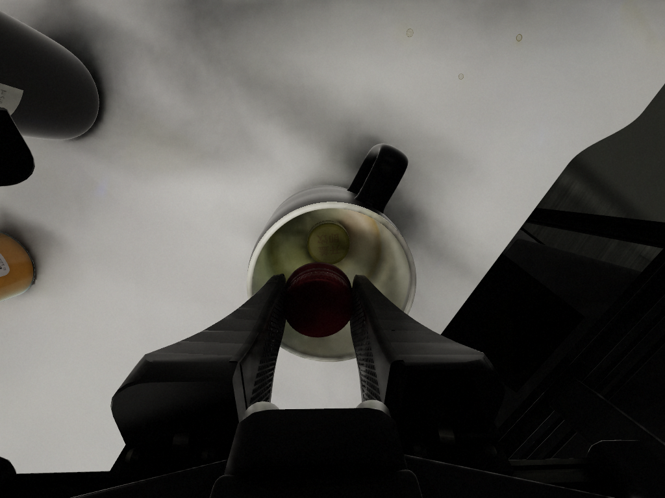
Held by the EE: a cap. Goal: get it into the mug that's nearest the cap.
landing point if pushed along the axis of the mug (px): [318, 289]
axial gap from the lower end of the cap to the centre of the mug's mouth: 5.1 mm
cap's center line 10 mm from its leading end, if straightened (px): [318, 303]
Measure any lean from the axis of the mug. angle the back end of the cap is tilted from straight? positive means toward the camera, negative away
-5°
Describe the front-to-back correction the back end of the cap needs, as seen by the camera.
Leaning toward the camera
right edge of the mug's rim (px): [412, 281]
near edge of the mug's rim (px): [326, 208]
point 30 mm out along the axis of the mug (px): [338, 320]
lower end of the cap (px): [318, 293]
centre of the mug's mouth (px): [333, 288]
